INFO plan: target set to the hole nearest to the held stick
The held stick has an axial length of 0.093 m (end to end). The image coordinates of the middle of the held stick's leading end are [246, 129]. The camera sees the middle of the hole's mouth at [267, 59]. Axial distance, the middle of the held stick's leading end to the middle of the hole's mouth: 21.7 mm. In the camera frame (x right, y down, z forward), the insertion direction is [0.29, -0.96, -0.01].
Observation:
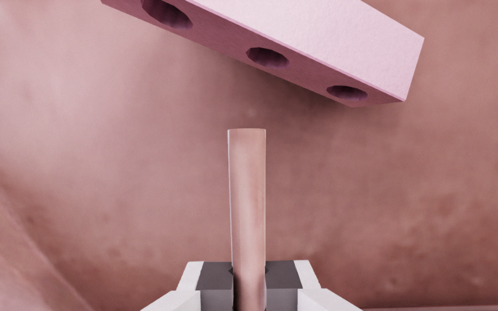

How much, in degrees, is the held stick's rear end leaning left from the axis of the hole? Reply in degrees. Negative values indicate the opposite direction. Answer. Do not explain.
-17
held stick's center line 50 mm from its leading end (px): [248, 289]
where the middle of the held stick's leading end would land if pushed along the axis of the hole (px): [266, 62]

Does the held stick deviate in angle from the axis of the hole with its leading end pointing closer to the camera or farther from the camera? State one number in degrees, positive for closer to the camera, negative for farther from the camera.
0
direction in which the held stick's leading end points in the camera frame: [-0.01, -1.00, -0.02]

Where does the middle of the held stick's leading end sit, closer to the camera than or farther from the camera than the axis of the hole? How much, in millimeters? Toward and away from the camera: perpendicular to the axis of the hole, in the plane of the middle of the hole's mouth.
farther, 3 mm

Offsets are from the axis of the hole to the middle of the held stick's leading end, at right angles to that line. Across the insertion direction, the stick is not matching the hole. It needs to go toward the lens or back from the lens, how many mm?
Toward the lens, 3 mm.
